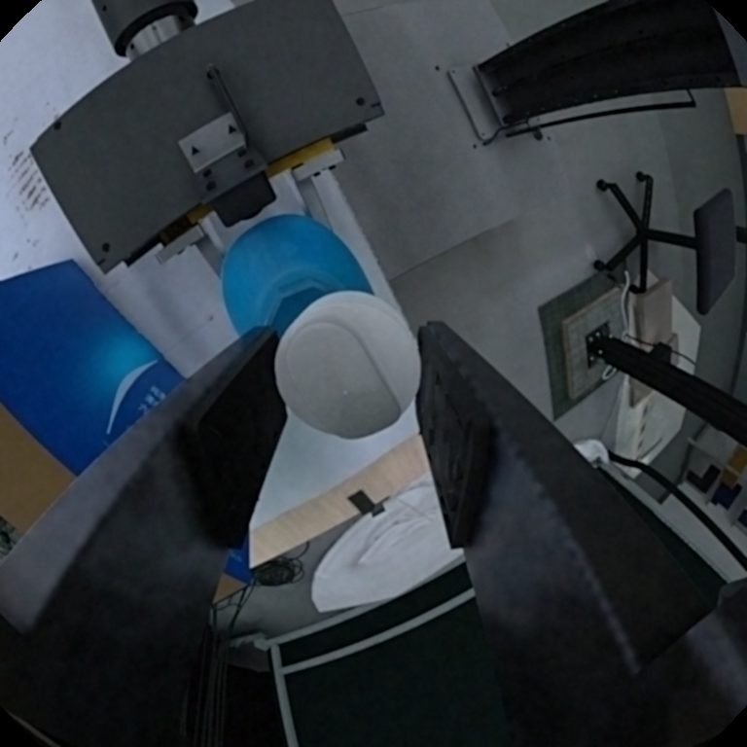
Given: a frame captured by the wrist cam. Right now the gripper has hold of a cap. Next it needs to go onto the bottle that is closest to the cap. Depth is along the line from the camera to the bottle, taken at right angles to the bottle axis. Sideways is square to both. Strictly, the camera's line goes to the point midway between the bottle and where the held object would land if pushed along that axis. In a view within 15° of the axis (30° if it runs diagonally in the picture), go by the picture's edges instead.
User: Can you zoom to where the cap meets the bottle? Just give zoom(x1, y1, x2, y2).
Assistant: zoom(240, 210, 490, 460)
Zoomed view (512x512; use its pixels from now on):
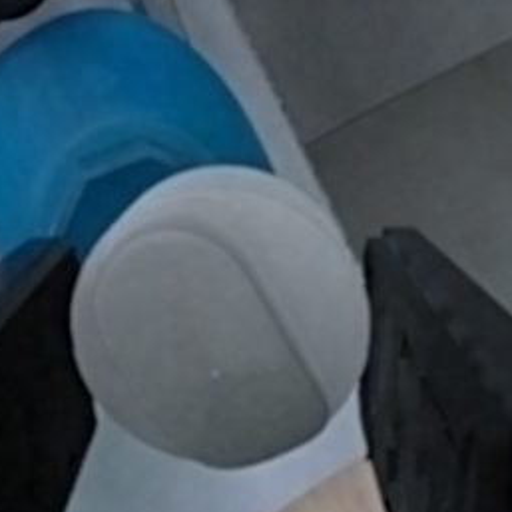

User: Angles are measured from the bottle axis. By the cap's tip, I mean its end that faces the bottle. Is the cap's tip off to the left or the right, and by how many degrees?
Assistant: The right, 13°

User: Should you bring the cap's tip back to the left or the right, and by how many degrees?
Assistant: The left, 13°

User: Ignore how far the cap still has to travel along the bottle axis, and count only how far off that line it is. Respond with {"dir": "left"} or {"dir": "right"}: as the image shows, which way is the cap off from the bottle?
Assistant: {"dir": "right"}

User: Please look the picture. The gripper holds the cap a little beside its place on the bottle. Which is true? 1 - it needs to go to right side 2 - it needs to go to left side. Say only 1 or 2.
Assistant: 2

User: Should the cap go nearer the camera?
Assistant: Yes

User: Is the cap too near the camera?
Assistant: No

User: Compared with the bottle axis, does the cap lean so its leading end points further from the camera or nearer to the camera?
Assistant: Further

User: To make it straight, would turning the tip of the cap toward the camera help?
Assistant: Yes
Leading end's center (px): (224, 289)
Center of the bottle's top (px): (145, 239)
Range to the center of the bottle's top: 10.0 cm
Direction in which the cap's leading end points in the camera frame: [-0.02, -0.39, 0.92]
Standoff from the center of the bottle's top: 13 mm
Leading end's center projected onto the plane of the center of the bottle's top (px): (204, 258)
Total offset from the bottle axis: 9 mm
